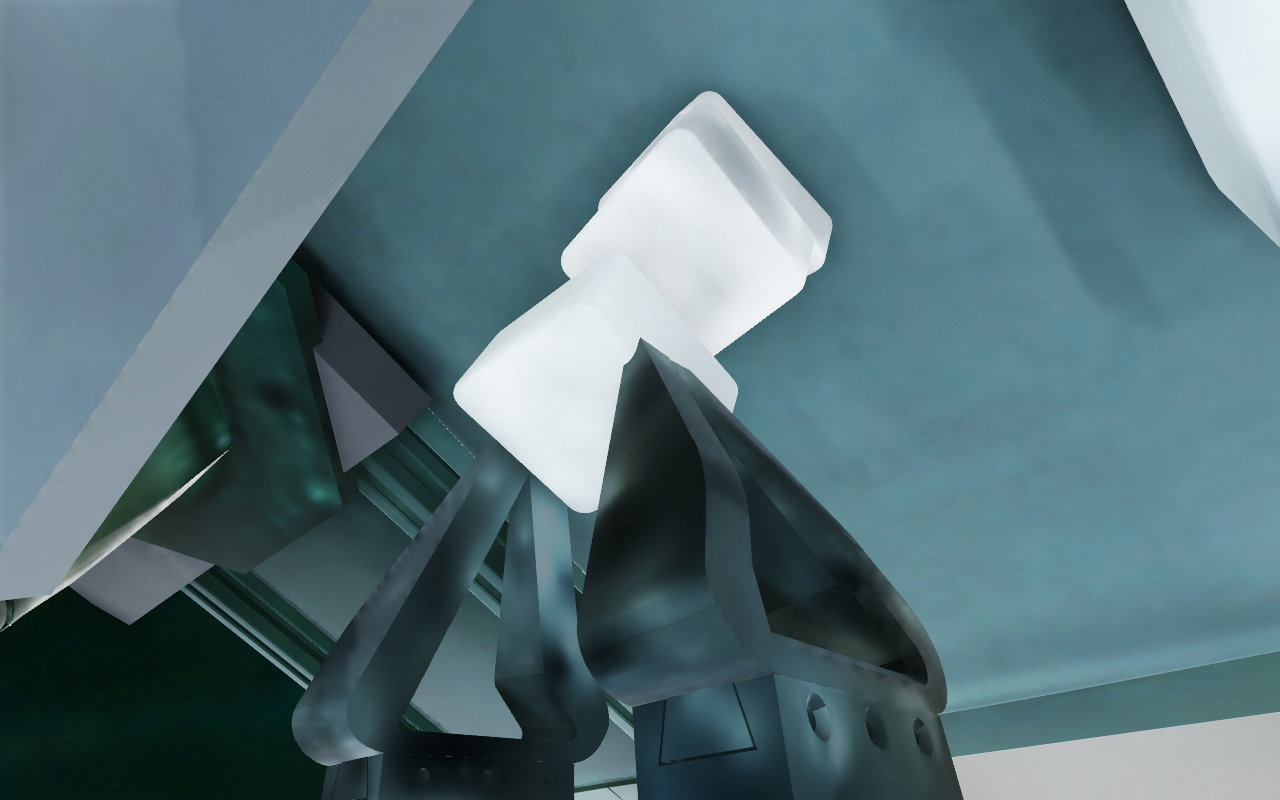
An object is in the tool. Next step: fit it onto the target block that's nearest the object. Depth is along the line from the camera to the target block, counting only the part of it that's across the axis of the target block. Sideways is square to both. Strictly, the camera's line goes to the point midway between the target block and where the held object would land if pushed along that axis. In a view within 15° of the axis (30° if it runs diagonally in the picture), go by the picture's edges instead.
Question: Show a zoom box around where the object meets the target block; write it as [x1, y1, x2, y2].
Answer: [300, 60, 920, 680]
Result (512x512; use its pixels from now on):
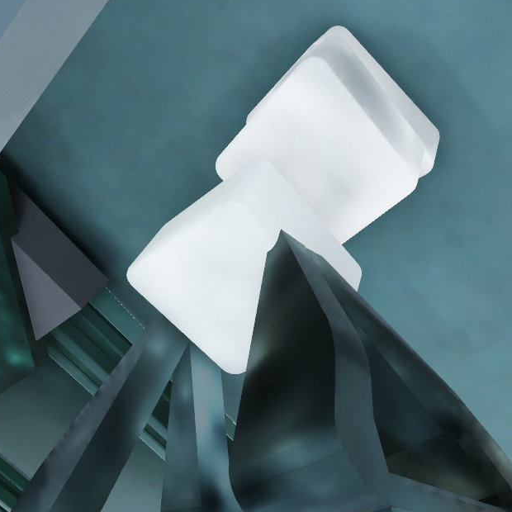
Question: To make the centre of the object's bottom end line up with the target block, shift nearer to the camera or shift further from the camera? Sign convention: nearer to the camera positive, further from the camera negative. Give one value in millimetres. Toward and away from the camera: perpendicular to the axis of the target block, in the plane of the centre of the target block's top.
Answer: +23.0
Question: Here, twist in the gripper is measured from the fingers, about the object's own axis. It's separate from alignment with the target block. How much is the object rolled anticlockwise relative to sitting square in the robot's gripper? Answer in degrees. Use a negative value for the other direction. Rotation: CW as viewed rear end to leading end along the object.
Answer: -1
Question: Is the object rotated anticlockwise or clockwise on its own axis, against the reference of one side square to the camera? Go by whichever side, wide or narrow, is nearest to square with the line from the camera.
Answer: clockwise
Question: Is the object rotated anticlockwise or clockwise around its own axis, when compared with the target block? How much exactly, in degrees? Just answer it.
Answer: clockwise, 6°
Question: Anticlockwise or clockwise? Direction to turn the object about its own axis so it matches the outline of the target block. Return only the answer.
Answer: anticlockwise
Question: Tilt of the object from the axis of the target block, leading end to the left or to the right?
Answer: left
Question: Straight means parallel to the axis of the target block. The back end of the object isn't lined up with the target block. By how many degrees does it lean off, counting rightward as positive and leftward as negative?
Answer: +2°
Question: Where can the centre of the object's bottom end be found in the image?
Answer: [259, 251]
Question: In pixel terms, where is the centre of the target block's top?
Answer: [310, 173]
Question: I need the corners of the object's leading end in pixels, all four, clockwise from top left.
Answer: [157, 229], [261, 149], [368, 274], [258, 330]
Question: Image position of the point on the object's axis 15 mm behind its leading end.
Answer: [241, 285]
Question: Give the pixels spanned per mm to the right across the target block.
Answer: 4.1
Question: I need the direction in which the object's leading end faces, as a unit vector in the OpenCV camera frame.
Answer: [0.27, -0.59, 0.76]
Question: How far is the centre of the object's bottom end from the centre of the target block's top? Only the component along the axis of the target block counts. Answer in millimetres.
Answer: 7.0 mm
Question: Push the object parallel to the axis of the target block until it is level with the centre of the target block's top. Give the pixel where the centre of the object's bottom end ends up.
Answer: [268, 237]
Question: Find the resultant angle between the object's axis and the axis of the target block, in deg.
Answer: 3°
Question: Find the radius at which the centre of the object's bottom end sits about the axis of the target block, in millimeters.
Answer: 23.0 mm
